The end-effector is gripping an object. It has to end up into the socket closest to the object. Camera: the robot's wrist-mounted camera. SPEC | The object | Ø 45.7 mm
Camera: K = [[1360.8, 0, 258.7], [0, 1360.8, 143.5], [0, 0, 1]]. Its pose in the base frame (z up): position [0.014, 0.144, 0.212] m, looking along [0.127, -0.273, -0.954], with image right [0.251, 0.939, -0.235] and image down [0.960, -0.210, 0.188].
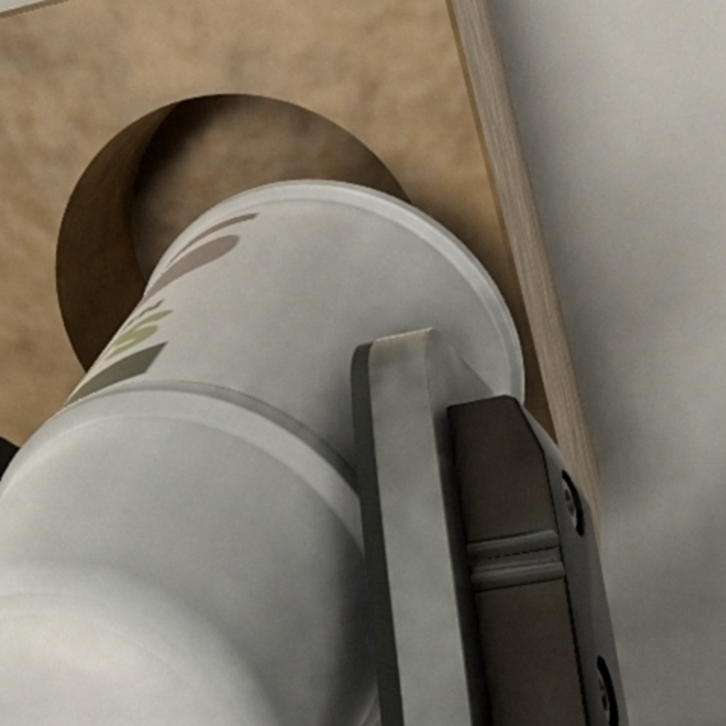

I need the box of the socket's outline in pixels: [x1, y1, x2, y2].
[55, 93, 435, 471]

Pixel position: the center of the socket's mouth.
[239, 287]

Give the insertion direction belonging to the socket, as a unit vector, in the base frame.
[0.00, 0.00, -1.00]

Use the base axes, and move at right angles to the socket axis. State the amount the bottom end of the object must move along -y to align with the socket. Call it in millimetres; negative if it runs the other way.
+12.0

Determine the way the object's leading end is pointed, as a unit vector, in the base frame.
[-0.05, 0.07, -1.00]

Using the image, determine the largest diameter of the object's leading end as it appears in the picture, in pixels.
396

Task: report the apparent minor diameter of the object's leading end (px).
349

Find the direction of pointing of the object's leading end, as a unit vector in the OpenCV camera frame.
[0.29, -0.25, 0.92]

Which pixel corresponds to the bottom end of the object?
[326, 367]

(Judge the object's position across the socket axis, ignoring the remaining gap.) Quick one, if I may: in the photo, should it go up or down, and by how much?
Up, 4.8 mm

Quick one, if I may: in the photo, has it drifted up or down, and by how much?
Down, 4.8 mm

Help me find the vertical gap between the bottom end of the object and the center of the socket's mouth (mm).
12.7

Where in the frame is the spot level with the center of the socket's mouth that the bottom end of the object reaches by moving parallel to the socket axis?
[345, 332]

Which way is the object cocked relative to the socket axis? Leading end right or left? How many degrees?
3° right

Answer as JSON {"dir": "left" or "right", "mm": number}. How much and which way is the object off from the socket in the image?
{"dir": "right", "mm": 13.7}

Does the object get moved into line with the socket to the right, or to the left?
left

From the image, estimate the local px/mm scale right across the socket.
7.7

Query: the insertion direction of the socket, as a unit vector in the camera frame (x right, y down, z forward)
[0.24, -0.19, 0.95]

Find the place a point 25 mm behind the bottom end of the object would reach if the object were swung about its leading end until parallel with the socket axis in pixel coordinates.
[278, 454]

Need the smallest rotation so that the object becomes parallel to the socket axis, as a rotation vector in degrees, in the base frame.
[-4, -3, 0]

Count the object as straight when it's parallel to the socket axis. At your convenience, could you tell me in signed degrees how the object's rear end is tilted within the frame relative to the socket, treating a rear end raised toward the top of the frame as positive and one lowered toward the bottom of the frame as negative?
-4°

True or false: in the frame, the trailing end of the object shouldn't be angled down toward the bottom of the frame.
True

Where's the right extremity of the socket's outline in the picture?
[435, 301]
